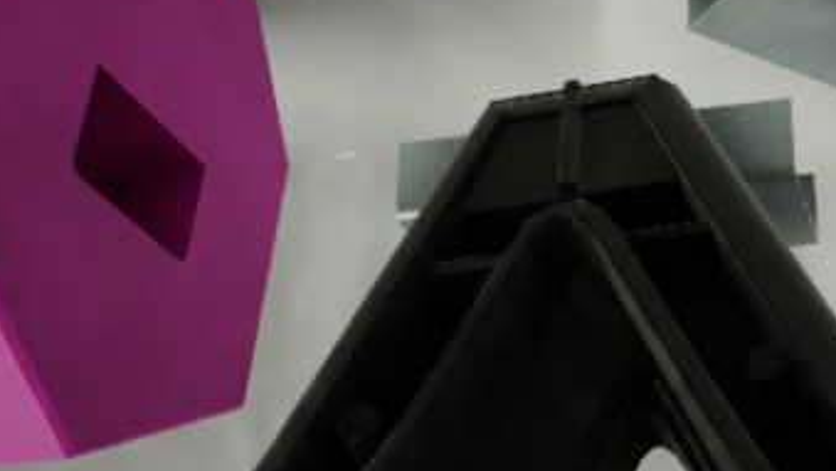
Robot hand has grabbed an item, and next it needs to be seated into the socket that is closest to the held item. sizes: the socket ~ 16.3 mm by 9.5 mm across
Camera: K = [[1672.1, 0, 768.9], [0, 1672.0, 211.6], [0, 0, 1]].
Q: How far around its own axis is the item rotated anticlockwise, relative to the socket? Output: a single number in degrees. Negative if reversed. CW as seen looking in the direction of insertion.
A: 5
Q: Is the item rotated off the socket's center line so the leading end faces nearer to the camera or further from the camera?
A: nearer
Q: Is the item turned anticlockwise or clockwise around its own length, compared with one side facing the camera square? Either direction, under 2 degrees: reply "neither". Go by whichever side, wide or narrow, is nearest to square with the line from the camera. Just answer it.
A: clockwise
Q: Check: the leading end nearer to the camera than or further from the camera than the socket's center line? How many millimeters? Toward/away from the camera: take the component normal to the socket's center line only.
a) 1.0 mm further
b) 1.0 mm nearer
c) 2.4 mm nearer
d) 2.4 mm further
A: c
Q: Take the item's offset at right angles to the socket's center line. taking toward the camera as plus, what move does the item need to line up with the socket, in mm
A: -2.4 mm
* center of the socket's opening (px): (142, 167)
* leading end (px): (428, 217)
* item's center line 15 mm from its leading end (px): (621, 195)
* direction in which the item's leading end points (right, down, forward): [-0.99, 0.11, 0.12]
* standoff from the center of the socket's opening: 24.9 mm
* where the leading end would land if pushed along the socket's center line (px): (133, 243)
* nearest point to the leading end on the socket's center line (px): (433, 139)
